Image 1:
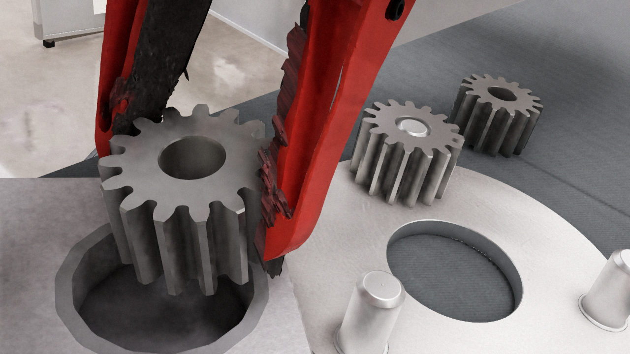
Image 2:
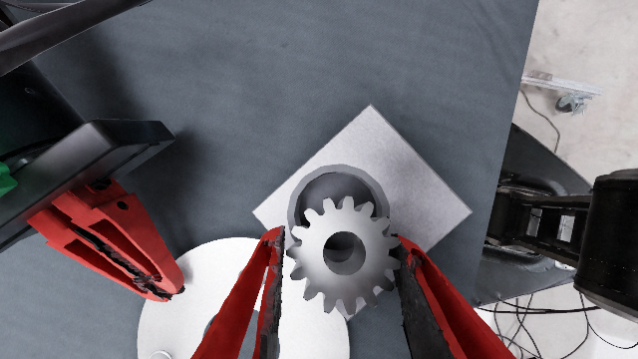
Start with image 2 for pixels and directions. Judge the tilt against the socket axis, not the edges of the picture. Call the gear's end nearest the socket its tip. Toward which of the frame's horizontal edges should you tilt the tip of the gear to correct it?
Toward the top edge
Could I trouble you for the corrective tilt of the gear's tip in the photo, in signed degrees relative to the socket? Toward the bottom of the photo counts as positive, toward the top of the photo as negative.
-9.6°
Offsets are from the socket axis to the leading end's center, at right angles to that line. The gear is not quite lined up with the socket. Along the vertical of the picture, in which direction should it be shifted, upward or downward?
Upward
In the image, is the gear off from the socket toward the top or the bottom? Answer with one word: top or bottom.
bottom
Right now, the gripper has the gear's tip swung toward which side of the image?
Left
